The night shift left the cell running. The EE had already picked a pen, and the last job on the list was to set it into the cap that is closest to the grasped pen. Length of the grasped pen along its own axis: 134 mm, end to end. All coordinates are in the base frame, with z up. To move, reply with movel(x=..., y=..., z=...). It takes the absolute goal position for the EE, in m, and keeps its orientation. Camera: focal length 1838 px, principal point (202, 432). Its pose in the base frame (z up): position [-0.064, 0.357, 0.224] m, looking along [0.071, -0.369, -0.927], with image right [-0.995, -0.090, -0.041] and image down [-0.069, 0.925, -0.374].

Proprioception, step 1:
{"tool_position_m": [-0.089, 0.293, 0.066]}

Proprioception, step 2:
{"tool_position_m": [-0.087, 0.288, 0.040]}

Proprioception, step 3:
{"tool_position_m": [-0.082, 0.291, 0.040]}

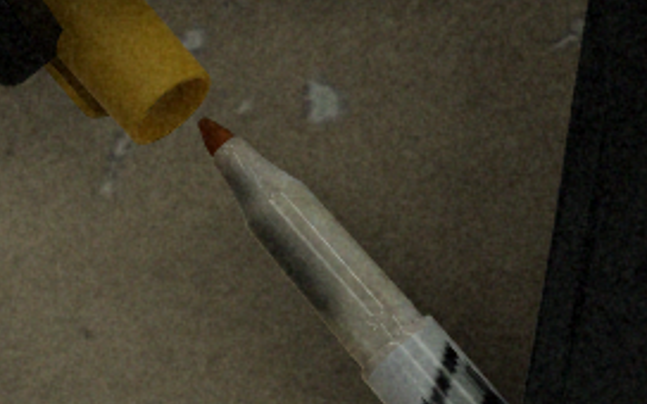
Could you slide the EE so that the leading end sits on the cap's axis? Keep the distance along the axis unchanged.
movel(x=-0.080, y=0.294, z=0.045)
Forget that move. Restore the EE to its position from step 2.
movel(x=-0.087, y=0.288, z=0.040)
